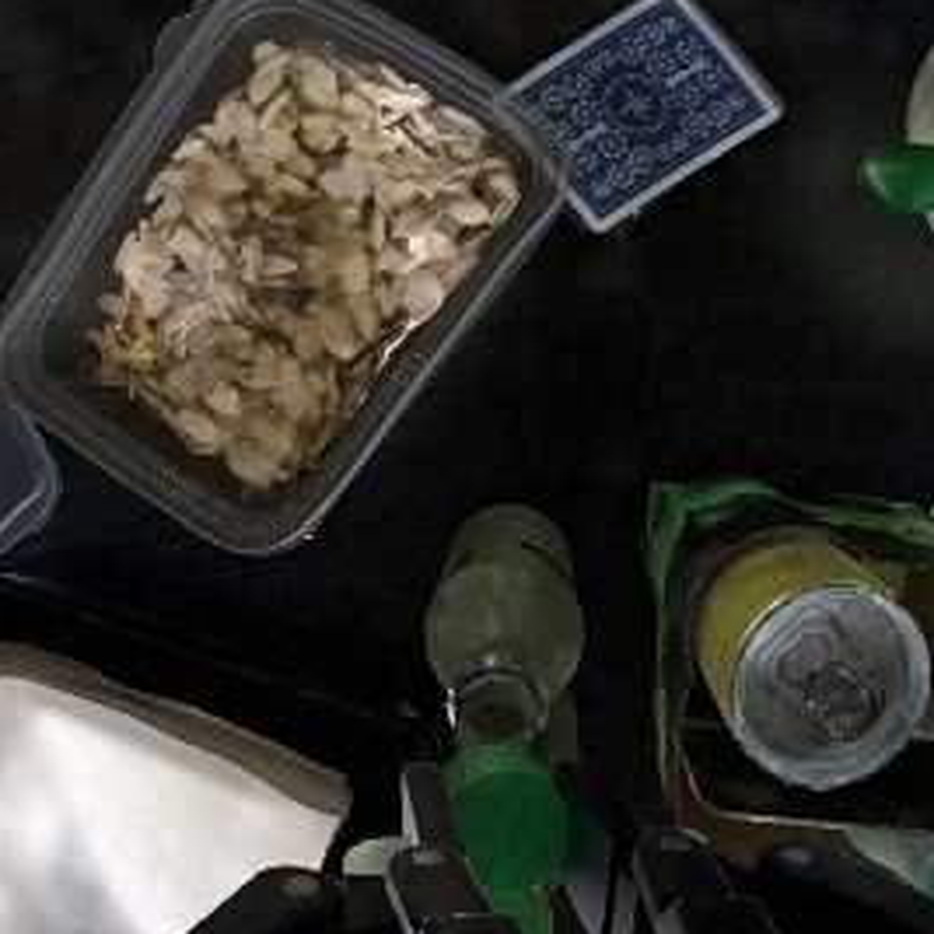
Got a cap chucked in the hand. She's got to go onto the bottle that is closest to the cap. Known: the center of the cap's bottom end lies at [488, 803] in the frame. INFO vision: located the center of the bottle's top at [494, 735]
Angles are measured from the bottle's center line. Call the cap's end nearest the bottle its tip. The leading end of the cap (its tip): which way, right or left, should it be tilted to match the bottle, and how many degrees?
Right, 13°
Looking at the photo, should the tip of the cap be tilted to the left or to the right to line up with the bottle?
To the right.
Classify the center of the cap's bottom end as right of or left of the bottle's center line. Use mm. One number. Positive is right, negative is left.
0
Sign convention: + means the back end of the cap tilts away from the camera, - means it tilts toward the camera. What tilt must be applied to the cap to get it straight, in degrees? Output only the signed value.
+11
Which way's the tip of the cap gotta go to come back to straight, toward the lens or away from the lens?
Toward
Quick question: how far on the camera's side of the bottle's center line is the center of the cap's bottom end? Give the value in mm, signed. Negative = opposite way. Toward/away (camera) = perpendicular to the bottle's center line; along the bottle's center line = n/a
0
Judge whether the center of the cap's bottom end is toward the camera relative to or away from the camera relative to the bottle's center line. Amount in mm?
0 mm
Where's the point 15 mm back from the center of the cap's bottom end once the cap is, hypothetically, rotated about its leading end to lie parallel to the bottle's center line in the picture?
[484, 843]
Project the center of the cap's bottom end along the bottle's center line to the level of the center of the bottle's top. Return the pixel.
[495, 737]
